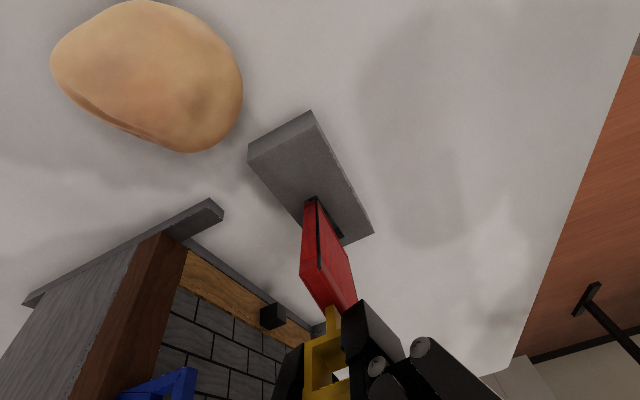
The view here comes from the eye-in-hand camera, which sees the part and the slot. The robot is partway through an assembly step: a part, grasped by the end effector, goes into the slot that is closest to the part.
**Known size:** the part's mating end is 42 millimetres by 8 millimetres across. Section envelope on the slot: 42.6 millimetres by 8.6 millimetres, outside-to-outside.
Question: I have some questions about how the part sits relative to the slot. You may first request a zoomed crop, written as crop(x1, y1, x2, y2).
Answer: crop(160, 30, 530, 400)
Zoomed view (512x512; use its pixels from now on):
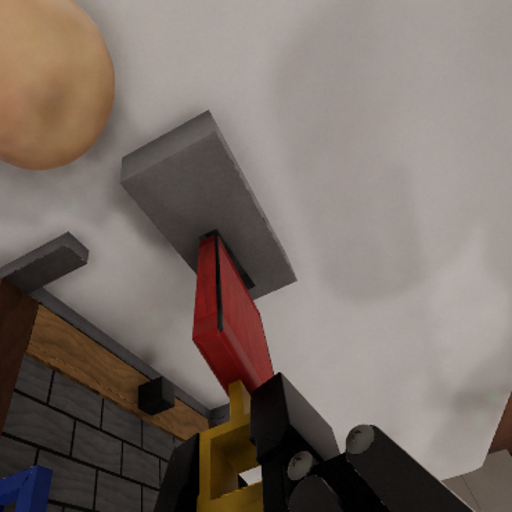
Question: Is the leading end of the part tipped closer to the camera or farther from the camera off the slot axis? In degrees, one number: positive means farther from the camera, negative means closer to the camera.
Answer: 22
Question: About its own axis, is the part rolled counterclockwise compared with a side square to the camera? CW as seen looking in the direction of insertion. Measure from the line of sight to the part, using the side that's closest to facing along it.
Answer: yes
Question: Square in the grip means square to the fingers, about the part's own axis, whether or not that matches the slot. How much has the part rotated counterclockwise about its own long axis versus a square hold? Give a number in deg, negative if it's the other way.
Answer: -15
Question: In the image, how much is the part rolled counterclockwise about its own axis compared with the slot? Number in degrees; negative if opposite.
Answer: -1
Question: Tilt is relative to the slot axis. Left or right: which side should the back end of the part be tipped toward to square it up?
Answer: Right
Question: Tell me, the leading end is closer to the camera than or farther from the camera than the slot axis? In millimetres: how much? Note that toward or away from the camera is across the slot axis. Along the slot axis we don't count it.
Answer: closer, 0.2 mm
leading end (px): [230, 278]
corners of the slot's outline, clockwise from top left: [197, 237], [216, 228], [255, 286], [239, 293]
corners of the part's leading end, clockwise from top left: [199, 241], [216, 232], [259, 312], [243, 319]
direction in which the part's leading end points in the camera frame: [-0.03, -0.34, 0.94]
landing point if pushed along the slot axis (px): [227, 263]
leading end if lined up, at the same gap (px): [232, 278]
